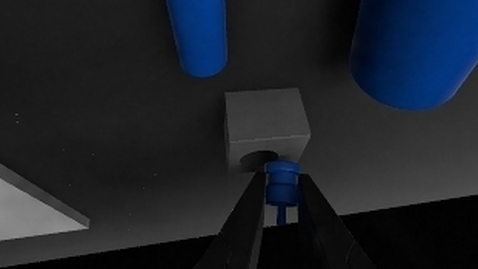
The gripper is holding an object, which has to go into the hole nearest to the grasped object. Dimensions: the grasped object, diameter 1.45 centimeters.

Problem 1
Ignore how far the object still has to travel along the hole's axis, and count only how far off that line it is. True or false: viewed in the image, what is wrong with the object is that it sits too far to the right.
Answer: True
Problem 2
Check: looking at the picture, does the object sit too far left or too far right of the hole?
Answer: Too far right
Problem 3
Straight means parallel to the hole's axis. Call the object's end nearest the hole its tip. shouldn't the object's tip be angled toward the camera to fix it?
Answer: no
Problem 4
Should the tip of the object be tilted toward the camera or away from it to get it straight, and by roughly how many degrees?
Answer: Away from the camera, 7°
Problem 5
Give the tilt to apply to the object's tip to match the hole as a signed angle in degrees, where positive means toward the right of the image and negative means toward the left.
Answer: -12°
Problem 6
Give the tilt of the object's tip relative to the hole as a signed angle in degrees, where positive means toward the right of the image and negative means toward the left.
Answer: +12°
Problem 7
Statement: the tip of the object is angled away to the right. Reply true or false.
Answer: true
